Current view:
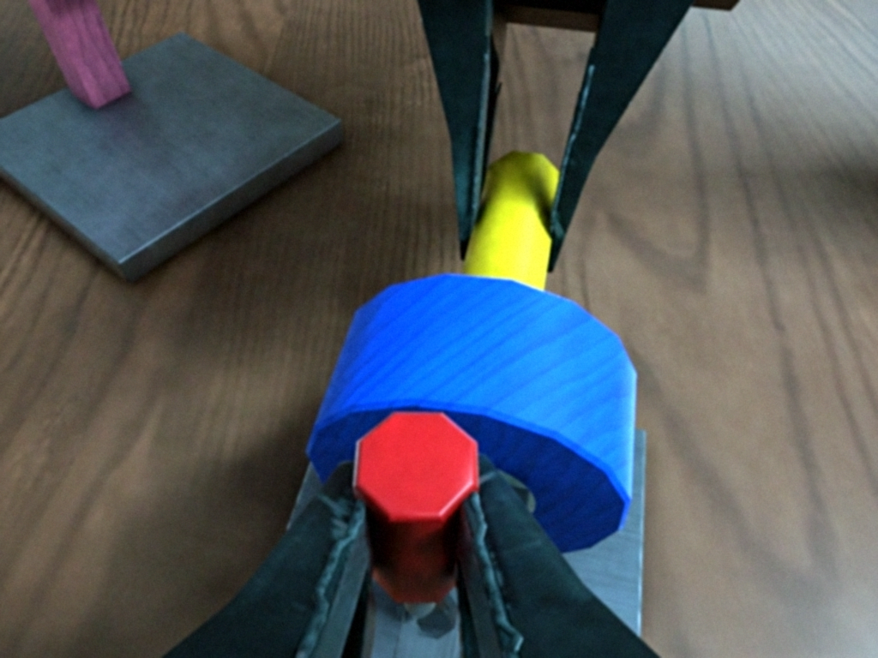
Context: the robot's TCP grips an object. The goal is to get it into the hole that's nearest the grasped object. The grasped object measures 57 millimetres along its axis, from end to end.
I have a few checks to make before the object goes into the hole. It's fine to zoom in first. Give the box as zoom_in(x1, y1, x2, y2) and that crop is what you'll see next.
zoom_in(320, 518, 460, 658)
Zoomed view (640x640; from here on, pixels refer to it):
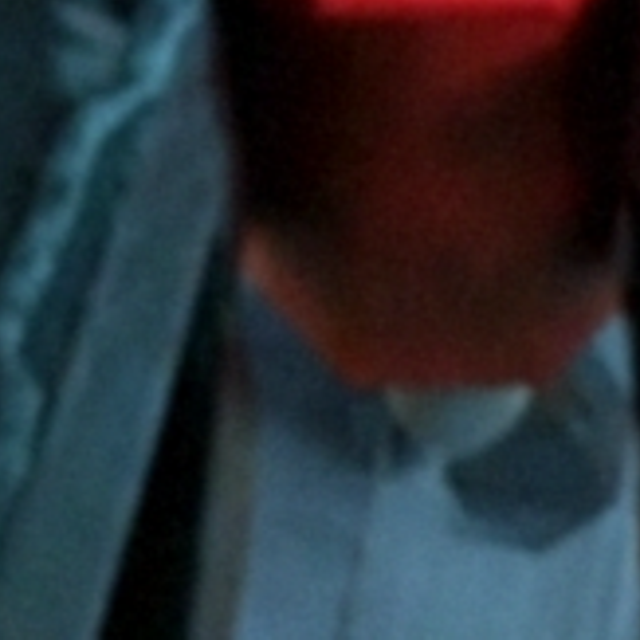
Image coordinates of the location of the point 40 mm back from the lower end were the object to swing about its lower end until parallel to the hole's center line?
[437, 49]
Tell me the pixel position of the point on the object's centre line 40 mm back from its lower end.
[448, 7]
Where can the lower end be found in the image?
[458, 425]
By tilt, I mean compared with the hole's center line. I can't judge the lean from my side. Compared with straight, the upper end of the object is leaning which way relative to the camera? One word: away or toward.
away
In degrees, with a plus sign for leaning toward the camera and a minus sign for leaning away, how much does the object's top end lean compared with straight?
-2°
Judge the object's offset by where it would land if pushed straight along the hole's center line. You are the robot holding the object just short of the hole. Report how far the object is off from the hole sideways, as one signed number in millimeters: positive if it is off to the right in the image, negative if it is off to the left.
-2.5 mm
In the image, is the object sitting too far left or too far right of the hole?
Left
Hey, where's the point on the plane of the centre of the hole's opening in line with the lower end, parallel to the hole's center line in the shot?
[459, 440]
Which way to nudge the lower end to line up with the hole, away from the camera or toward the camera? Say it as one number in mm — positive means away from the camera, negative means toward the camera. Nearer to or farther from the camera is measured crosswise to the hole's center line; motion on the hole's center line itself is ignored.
0.3
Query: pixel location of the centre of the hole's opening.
[519, 430]
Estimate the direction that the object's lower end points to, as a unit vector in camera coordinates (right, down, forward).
[-0.01, 0.64, 0.77]
